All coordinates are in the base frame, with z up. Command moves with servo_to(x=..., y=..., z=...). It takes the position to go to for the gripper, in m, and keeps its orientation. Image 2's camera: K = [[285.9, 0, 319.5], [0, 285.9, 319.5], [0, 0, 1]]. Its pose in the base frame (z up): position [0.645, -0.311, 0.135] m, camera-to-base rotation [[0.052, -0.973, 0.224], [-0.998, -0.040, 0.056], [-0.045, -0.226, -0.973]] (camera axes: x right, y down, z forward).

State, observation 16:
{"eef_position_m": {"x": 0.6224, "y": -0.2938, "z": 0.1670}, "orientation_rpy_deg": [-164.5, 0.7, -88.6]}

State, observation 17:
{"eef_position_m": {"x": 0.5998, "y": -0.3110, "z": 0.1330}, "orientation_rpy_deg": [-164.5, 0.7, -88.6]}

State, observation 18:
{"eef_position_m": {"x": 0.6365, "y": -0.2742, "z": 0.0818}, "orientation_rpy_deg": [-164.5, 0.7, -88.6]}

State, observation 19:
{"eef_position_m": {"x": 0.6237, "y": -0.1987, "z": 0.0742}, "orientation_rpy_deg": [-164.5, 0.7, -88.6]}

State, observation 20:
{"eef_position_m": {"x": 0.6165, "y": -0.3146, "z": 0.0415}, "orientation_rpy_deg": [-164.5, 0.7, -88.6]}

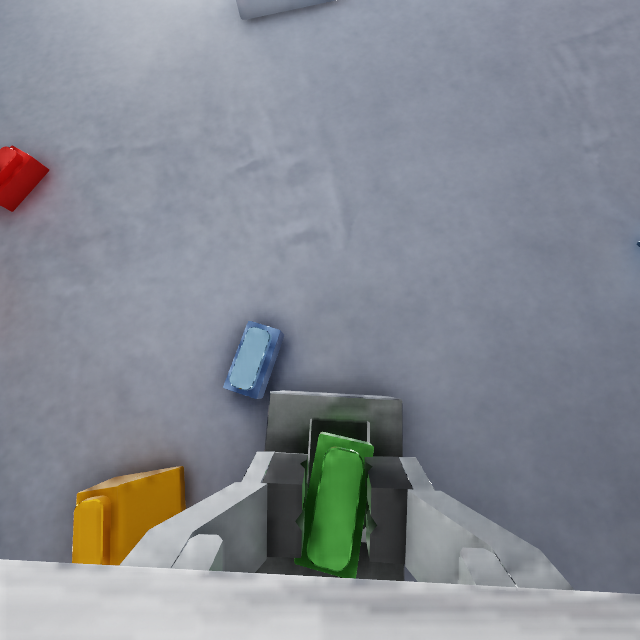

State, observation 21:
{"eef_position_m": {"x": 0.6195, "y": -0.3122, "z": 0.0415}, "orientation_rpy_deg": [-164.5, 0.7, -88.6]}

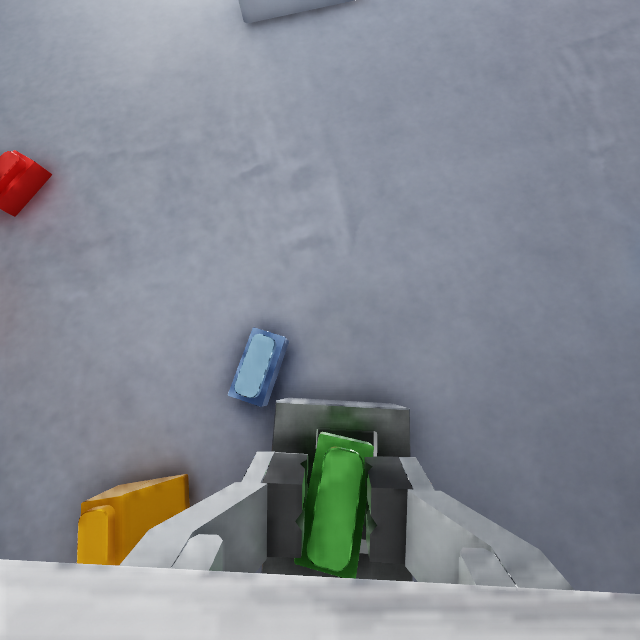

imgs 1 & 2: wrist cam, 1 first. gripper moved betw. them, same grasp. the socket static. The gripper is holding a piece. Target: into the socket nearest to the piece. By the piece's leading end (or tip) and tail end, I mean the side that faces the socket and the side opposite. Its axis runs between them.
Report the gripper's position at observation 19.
{"x": 0.6237, "y": -0.1987, "z": 0.0742}

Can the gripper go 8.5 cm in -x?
servo_to(x=0.5345, y=-0.3122, z=0.0415)
